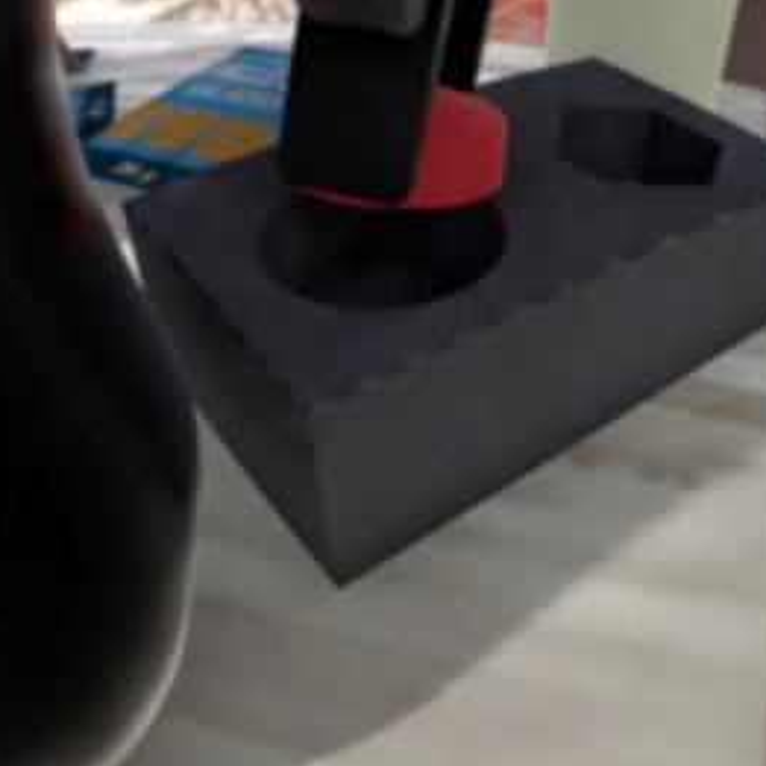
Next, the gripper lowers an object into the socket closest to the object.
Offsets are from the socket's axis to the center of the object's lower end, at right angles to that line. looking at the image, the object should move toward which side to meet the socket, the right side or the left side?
the left side
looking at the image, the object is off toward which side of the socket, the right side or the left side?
the right side
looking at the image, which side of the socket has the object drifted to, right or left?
right
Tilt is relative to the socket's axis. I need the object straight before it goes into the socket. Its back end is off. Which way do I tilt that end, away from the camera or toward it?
Toward the camera.
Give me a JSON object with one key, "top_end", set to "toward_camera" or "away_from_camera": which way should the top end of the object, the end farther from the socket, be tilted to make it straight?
{"top_end": "toward_camera"}
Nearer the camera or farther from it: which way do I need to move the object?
Nearer the camera.
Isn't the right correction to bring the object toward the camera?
Yes
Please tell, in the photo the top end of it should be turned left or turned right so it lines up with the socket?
left
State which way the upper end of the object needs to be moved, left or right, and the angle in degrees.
Left, 4 degrees
